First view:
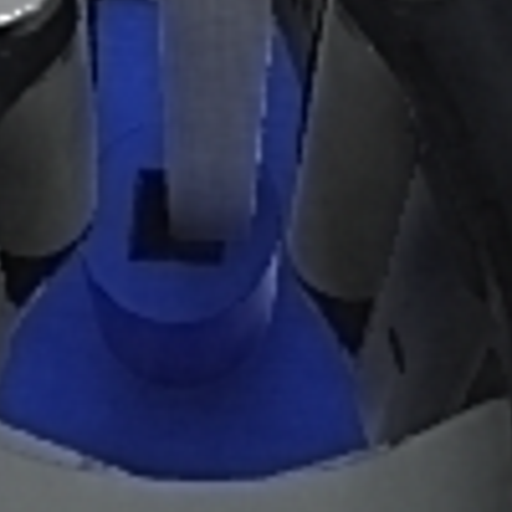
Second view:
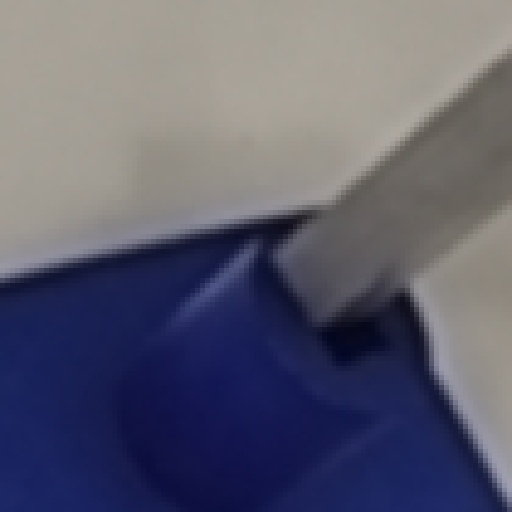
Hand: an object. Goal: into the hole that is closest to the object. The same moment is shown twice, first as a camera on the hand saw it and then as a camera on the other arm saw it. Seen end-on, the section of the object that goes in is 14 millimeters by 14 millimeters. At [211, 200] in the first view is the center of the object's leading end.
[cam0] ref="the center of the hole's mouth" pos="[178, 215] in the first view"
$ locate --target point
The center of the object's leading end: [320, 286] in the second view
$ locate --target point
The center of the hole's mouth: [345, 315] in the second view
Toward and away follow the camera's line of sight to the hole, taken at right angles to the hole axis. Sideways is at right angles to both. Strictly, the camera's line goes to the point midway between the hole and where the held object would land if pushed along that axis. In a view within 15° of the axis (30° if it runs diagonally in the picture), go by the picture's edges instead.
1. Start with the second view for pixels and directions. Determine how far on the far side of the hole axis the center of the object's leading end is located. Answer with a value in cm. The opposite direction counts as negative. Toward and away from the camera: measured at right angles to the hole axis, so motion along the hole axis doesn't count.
-0.10
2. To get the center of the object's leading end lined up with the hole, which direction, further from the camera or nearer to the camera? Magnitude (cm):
Further, 0.10 cm
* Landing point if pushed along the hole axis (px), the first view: [211, 202]
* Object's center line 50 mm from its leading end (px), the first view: [215, 82]
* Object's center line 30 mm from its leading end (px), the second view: [446, 180]
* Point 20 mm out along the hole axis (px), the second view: [426, 251]
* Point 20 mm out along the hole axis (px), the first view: [175, 170]
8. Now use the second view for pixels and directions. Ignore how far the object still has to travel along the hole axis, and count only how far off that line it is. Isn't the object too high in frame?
Yes
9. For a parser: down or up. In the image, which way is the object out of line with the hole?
up
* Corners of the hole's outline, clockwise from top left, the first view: [139, 170], [224, 175], [219, 262], [131, 257]
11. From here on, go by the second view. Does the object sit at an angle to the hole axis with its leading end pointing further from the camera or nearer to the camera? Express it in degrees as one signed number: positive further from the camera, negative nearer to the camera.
-2
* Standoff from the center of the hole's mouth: 0.09 cm
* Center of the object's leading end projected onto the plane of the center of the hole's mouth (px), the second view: [316, 289]
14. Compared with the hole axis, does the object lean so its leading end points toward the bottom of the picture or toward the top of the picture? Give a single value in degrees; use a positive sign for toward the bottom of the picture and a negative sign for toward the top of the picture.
0
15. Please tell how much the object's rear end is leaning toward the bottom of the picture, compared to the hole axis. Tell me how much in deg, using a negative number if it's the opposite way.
0
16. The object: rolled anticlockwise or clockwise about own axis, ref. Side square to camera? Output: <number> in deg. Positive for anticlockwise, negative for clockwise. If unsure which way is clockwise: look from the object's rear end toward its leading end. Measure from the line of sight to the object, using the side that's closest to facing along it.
-16
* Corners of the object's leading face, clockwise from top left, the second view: [268, 256], [325, 243], [370, 315], [315, 331]
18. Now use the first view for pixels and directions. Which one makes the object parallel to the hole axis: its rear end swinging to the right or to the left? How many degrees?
Left, 1°
